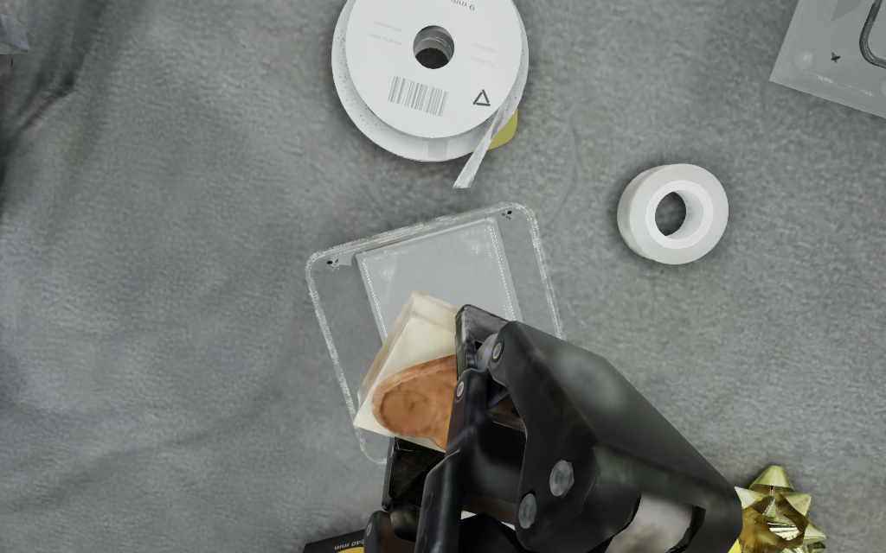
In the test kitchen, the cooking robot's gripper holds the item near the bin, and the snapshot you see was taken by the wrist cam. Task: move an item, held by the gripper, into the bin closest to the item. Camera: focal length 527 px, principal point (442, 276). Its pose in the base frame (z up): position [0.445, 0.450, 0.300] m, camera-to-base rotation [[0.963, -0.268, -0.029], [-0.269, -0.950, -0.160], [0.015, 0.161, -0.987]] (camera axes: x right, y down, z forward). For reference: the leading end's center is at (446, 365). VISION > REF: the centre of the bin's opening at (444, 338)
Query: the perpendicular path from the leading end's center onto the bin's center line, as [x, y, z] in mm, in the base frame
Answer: [0.4, 1.1, 0.0]
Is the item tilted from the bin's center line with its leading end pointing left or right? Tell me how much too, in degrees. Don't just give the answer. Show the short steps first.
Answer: Leading end at (446, 365)
20 mm back along its center line: (448, 402)
If it were straight, that would be at (447, 385)
The difference has a component of 0.0 px left
At about 2.95 px/mm, that's 0.0 / 2.95 = 0.0 mm
Its tail end leans asin(0.0 / 20) = 0° that way
=> 0°
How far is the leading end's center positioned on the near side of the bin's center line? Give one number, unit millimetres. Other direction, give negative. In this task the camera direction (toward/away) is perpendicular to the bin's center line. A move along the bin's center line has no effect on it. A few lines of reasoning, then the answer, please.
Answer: Leading end at (446, 365), bin at (444, 338)
Gap along the axis ≈ 32.7 mm
Pushed straight in, it lands at (444, 340)
Its miss has a component of 2.5 px to the far side
Scale that way ≈ 2.22 px/mm
Offset = 2.5 / 2.22 = 1.1 mm
=> -1.1
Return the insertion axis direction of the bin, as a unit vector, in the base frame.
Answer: [0.00, 0.00, -1.00]
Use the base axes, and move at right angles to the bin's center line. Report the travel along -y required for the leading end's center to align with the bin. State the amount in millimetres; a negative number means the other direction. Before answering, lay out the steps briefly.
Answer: Move right ≈ 0.2 mm, along [0.98, -0.21, 0.00]
Move to the far side ≈ -1.1 mm, along [-0.21, -0.98, 0.00]
y: 0.2 × -0.21 + -1.1 × -0.98 = 1.0 mm
=> -1.0
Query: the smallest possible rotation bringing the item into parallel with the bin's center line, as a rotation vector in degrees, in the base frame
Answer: [-20, 4, 0]
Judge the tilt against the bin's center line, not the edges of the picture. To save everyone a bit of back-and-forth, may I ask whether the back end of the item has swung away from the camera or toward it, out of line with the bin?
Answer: Away
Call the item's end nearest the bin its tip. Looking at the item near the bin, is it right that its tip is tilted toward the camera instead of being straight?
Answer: Yes
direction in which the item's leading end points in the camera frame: [-0.04, -0.49, 0.87]
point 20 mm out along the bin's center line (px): (445, 352)
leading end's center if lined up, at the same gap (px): (446, 362)
